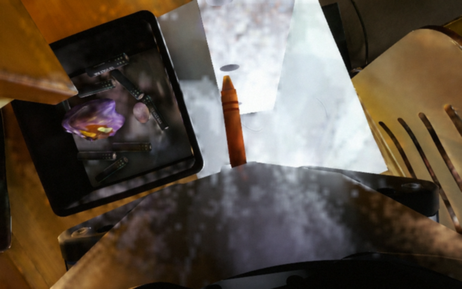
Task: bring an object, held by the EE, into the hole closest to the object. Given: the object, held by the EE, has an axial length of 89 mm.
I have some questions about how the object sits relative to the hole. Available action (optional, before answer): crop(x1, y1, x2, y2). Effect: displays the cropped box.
crop(180, 30, 280, 130)
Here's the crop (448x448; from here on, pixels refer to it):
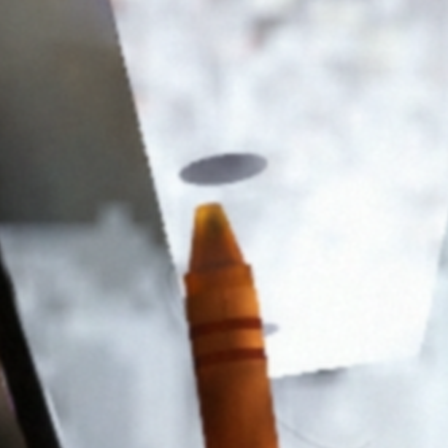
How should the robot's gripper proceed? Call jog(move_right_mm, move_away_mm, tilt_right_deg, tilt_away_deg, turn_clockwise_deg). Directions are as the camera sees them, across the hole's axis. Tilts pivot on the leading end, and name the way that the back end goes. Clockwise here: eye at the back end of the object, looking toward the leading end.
jog(3.2, -3.8, 1, -14, 0)
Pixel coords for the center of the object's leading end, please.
(208, 204)
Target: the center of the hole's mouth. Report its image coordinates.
(223, 169)
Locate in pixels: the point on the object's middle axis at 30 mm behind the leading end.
(233, 389)
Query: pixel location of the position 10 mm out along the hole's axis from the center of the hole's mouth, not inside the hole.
(231, 224)
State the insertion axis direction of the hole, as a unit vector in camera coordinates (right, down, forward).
[-0.13, -0.94, 0.30]
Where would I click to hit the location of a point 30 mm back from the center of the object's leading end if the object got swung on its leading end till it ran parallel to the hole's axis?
(233, 375)
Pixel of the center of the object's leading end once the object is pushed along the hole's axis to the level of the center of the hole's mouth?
(205, 186)
